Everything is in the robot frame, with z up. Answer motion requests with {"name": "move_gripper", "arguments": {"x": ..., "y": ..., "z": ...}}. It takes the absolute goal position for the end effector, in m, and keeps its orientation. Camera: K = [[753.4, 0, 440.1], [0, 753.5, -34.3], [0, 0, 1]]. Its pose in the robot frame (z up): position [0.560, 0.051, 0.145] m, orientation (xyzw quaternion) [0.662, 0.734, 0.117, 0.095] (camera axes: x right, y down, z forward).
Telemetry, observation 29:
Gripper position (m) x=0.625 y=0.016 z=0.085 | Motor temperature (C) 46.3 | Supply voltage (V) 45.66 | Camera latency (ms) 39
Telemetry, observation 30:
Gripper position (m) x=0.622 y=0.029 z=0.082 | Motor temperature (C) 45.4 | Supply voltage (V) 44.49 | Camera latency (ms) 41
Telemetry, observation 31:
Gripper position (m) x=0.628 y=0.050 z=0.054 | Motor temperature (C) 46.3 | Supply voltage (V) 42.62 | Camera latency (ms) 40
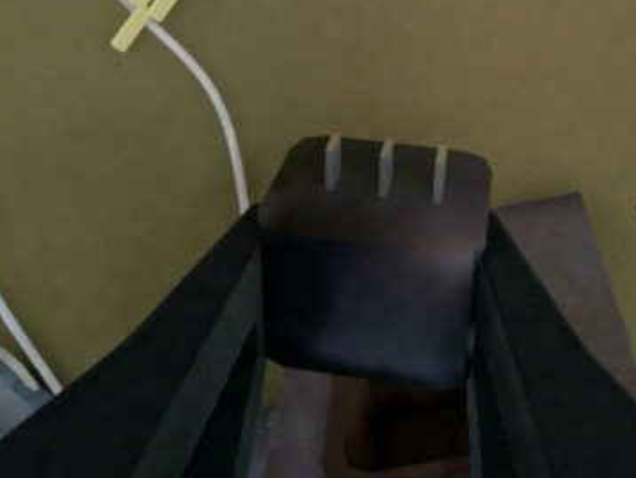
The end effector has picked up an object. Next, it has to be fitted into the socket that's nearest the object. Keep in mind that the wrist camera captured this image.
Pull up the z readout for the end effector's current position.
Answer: 0.054 m
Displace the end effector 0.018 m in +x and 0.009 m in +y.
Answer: {"name": "move_gripper", "arguments": {"x": 0.646, "y": 0.059, "z": 0.054}}
